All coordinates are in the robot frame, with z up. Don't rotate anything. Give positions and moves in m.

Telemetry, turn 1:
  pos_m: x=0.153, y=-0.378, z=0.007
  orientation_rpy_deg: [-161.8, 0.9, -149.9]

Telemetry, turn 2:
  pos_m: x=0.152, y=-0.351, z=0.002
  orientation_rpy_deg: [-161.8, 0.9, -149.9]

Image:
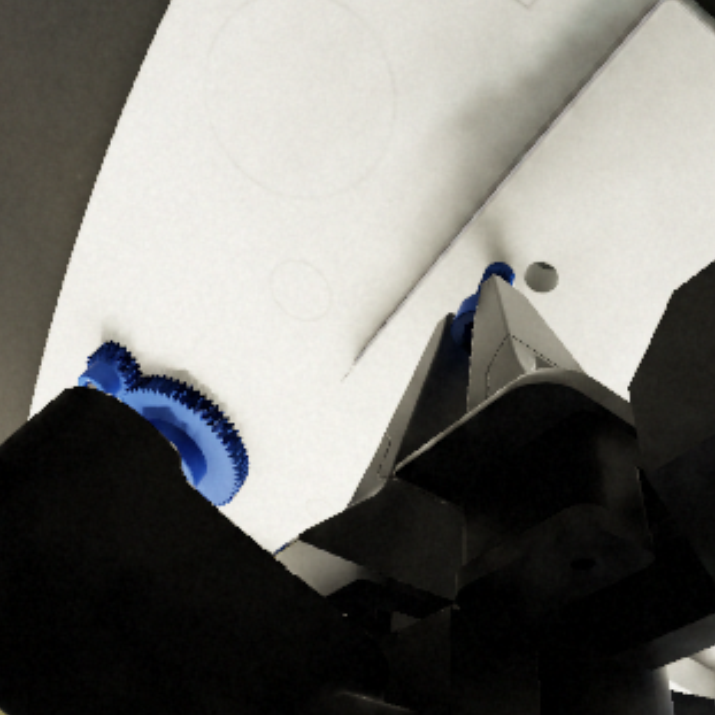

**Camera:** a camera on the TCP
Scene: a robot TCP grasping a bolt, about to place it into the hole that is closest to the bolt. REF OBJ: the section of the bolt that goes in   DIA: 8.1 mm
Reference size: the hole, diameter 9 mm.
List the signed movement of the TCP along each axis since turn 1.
x=-0.001, y=0.027, z=-0.005

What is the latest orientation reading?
[-161.8, 0.9, -149.9]

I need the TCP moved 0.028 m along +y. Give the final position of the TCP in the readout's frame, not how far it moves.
x=0.152, y=-0.323, z=0.002

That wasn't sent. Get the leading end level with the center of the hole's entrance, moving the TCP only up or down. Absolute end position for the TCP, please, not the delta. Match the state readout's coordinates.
x=0.152, y=-0.351, z=0.000
